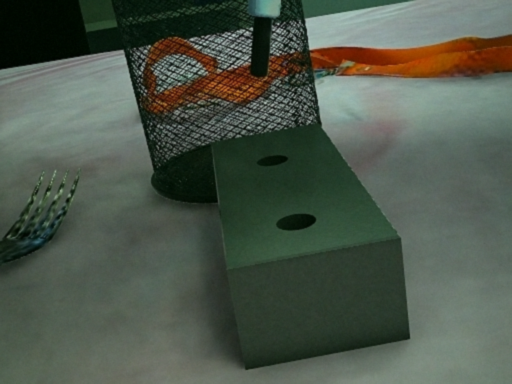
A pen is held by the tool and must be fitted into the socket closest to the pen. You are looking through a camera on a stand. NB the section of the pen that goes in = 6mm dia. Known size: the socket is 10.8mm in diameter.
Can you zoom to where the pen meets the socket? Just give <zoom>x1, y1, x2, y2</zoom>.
<zoom>120, 0, 390, 270</zoom>
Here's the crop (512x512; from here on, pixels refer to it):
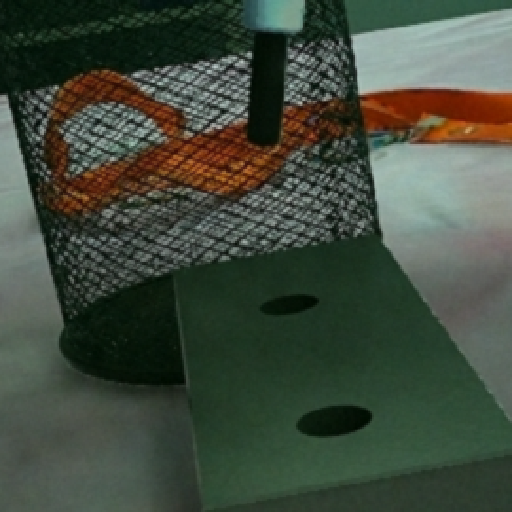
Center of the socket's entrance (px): (288, 304)
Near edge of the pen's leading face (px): (263, 148)
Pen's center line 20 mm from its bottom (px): (272, 25)
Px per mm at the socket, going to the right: 5.5
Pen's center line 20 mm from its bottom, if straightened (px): (244, 27)
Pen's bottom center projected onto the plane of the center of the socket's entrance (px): (288, 309)
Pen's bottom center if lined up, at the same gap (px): (263, 142)
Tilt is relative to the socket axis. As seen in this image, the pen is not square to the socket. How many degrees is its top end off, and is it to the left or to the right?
13 degrees, to the right
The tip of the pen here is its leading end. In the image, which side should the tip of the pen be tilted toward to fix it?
Right
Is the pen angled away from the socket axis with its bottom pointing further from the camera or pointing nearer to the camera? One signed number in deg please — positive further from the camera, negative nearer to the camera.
-2
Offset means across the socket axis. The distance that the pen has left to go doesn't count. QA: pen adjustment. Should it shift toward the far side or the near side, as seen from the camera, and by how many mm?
Far side, 2.5 mm
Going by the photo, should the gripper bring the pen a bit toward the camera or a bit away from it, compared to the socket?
A bit away from the camera, 2.5 mm.
